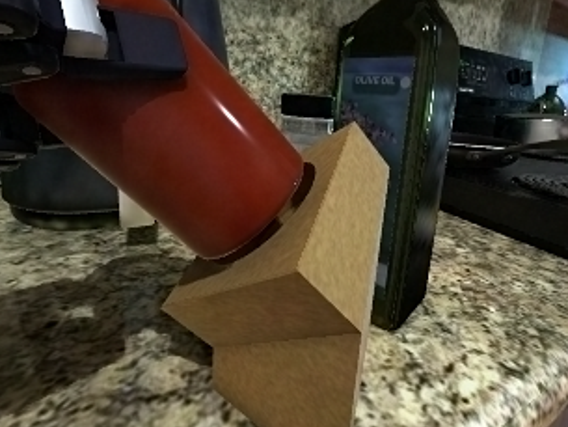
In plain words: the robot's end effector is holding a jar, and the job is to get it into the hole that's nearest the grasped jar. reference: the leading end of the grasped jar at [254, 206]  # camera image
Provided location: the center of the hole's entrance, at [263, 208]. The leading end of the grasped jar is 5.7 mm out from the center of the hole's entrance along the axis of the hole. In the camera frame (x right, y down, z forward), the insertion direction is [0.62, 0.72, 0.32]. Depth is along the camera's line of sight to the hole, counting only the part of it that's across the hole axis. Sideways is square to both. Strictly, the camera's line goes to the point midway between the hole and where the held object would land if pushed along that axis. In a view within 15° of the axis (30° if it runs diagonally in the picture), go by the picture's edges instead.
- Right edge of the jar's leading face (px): [299, 161]
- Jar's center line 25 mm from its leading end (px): [220, 172]
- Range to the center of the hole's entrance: 18.0 cm
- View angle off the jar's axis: 72 deg
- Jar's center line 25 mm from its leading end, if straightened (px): [220, 172]
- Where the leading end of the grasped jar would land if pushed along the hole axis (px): [261, 213]
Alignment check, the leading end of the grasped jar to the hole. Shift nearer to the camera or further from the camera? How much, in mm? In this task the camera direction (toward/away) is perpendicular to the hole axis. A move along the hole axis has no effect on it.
Can't tell exactly from this view: probably between 2.0 mm nearer and 12.0 mm further. I'd look again from closer, or from another side.
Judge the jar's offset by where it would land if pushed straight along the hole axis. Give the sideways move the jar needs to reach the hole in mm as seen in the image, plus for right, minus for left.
+2.3 mm
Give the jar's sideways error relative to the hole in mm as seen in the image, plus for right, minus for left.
-2.3 mm
